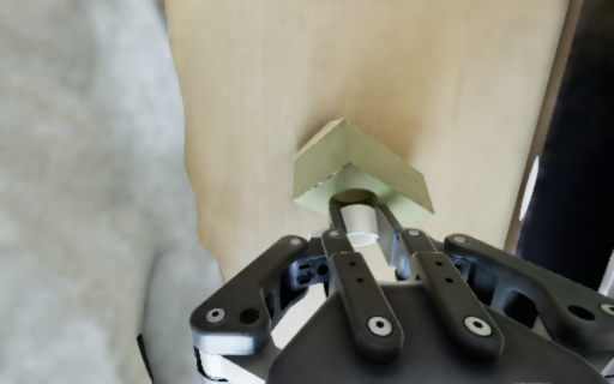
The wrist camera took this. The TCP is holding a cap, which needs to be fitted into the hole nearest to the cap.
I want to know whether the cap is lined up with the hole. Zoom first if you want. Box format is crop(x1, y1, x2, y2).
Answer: crop(290, 130, 410, 250)
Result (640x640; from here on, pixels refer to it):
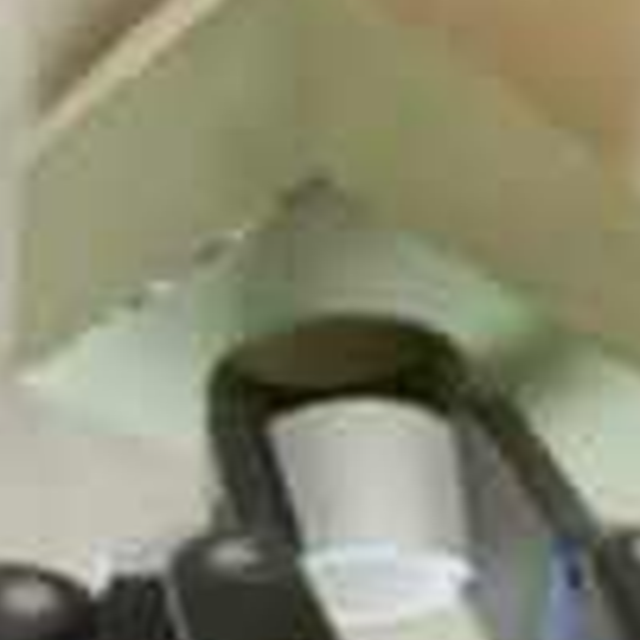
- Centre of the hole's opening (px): [336, 389]
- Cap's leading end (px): [343, 442]
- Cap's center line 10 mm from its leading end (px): [351, 518]
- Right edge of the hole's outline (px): [472, 376]
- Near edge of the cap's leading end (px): [338, 397]
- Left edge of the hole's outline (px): [204, 401]
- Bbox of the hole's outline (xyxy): [203, 313, 471, 454]
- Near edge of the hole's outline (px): [328, 314]
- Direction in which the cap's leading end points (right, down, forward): [-0.02, -0.88, 0.48]
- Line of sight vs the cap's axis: 67°
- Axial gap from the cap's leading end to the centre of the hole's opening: 3.2 mm
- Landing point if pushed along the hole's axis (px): [340, 419]

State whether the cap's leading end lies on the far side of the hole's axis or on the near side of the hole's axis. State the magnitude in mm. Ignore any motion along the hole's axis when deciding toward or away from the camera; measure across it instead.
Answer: 7.3 mm to the far side

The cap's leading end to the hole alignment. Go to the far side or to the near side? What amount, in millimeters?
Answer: 7.3 mm to the near side

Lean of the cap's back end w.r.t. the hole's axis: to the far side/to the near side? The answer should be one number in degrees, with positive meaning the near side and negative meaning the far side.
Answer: -6
